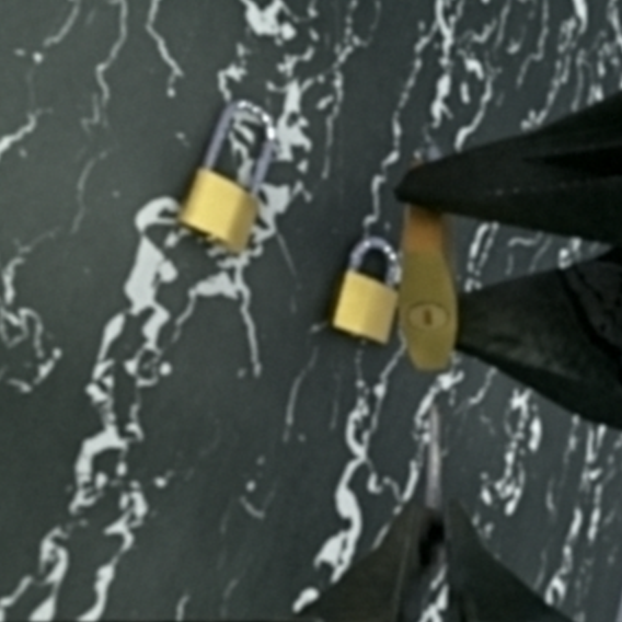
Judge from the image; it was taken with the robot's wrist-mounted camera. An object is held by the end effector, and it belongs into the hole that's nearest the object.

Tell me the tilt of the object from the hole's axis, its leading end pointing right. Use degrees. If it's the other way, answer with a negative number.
-1

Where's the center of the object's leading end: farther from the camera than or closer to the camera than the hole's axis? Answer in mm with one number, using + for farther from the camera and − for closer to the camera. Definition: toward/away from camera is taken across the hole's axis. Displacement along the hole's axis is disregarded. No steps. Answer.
3.4

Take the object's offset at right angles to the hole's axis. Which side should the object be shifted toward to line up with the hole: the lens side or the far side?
the lens side

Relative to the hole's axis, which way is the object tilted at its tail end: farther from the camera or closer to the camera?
Farther

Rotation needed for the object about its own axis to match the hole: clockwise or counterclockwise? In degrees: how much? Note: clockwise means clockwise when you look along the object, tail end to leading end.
Unclear from this view: somewhere between 24° clockwise and 9° counterclockwise. A closer look or another angle would help.

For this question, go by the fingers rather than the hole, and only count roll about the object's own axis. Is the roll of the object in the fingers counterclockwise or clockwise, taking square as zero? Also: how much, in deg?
Can't tell exactly from this view: probably between 15° clockwise and 18° counterclockwise. A closer look or another angle would help.
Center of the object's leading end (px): (434, 404)
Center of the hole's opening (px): (427, 317)
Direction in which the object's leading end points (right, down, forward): [0.01, -0.96, 0.28]
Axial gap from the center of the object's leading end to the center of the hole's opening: 26.4 mm
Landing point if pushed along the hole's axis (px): (437, 326)
